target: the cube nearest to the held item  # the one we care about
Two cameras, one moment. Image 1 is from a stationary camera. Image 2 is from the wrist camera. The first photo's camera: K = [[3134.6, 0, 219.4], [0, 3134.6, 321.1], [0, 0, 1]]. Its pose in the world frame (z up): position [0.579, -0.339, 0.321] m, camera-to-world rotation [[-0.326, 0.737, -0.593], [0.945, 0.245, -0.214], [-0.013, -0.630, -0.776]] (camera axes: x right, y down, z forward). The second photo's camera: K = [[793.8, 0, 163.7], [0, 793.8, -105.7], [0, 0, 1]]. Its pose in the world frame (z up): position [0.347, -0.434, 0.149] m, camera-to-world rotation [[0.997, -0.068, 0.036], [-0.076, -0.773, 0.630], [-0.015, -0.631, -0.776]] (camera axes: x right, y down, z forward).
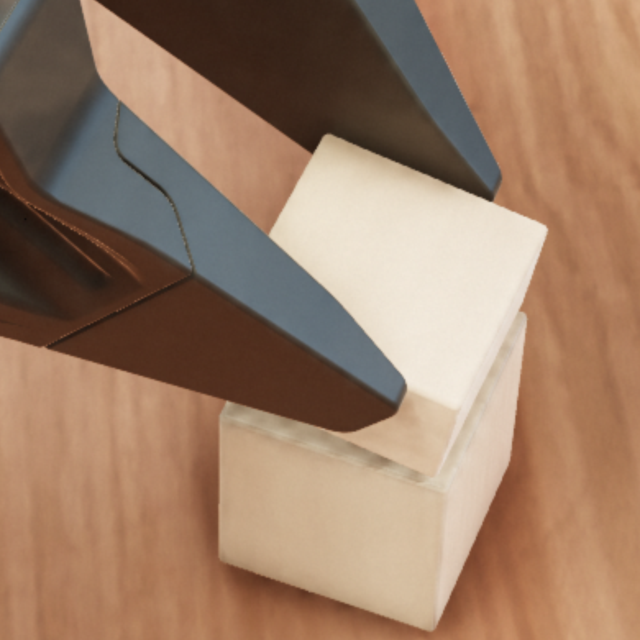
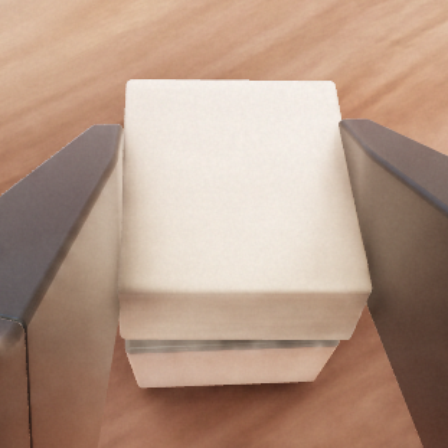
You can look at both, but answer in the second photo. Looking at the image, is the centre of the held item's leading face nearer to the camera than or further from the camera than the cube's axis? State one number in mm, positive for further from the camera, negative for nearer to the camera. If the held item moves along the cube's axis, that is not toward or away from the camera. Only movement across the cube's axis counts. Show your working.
The second photo: lower end at (229, 230), cube at (225, 235)
The first photo: lower end at (369, 341), cube at (373, 362)
Let g be the gap along the axis, d the offset away from the second photo's camera, and s the offset to the right in the second photo
s ≈ 0.4 mm
In the second photo it looks 0.7 mm out along the axis: 0.28 g + 0.96 d - 0.01 s = 0.7
In the first photo it looks 2.4 mm out along the axis: 0.62 g - 0.41 d - 0.67 s = 2.4
Solving: g = 4.0 mm, d = -0.4 mm
Answer: -0.4

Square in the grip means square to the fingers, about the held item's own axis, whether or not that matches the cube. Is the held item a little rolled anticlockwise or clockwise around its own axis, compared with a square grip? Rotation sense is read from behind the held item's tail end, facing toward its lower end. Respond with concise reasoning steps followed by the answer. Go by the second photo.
Across its lower end, its midline runs from (124, 229) to (334, 231)
Square in the fingers, that would run from (124, 232) to (334, 227)
So it's rolled about 2° clockwise
Answer: clockwise

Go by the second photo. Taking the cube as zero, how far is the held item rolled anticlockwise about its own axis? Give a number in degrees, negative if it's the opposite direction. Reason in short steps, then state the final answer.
Across its lower end, its midline runs from (124, 229) to (334, 231)
Matched to the cube, that would run from (124, 231) to (334, 229)
So it's rolled about 1° clockwise
Answer: -1

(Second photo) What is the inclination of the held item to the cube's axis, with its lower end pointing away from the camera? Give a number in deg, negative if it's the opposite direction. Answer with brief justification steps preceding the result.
If it were straight, the held item would be seen about 17° from end-on
It's seen about 25° from end-on
Its tail end leans 25 - 17 = 8° further from the camera, so its lower end points nearer to the camera
Answer: -8
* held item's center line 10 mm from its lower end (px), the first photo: (383, 292)
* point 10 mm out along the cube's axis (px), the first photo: (375, 308)
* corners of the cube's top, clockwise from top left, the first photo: (303, 241), (530, 310), (448, 490), (212, 414)
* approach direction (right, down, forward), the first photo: [0.01, 0.63, 0.78]
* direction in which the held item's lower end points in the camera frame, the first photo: [-0.12, 0.57, 0.81]
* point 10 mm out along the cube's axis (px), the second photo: (229, 212)
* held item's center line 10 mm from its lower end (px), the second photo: (234, 195)
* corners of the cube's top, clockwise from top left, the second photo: (126, 137), (313, 134), (342, 349), (123, 353)
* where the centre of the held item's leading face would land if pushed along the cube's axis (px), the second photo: (228, 238)
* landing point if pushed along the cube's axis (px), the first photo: (368, 362)

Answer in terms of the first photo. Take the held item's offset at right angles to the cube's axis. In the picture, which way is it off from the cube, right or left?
left

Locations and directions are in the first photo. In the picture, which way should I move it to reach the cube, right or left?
right
